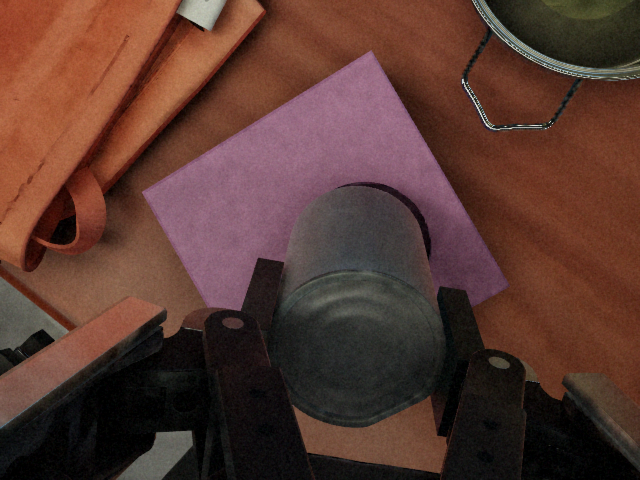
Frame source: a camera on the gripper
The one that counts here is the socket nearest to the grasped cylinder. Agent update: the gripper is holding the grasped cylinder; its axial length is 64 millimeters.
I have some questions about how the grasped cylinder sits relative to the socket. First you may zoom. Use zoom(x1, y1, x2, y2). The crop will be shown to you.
zoom(170, 150, 480, 460)
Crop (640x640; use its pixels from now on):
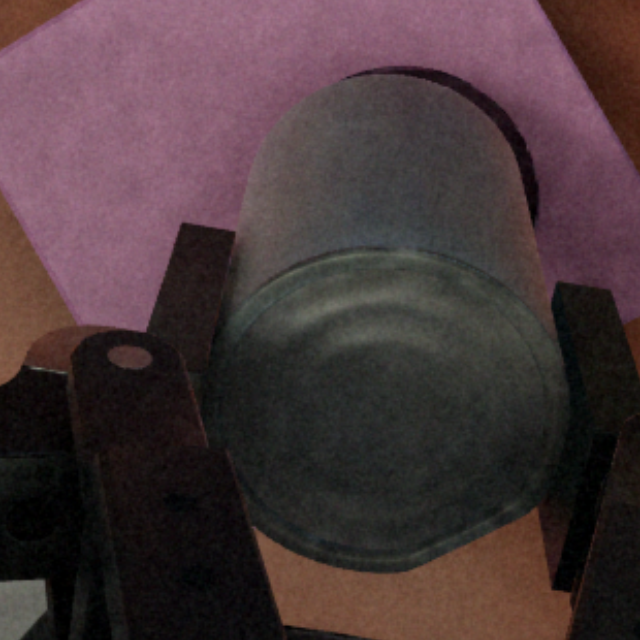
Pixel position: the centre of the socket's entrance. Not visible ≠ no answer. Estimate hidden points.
(400, 203)
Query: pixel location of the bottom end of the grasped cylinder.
(384, 204)
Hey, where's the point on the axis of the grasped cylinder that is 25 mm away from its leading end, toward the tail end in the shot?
(383, 274)
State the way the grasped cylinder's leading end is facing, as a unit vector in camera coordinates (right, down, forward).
[0.05, -0.38, 0.92]
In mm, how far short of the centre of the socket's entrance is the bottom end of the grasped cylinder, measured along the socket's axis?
Unclear from nearly end-on: about 0 to 17 mm. A look from the side would settle it.
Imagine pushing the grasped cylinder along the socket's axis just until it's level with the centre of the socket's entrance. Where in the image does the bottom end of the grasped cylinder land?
(388, 202)
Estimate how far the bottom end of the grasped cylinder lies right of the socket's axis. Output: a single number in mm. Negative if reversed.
-2.0
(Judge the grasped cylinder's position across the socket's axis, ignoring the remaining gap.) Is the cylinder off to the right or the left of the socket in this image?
The left
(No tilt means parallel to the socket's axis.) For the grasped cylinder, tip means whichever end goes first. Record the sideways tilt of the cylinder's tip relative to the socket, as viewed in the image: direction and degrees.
Left, 4°
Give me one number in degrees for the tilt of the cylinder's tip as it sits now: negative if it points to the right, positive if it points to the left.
+4°
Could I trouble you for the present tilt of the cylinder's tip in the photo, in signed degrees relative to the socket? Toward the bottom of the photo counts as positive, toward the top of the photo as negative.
-20°
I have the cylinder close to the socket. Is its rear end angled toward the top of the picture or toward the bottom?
Bottom
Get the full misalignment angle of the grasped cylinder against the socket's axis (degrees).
20
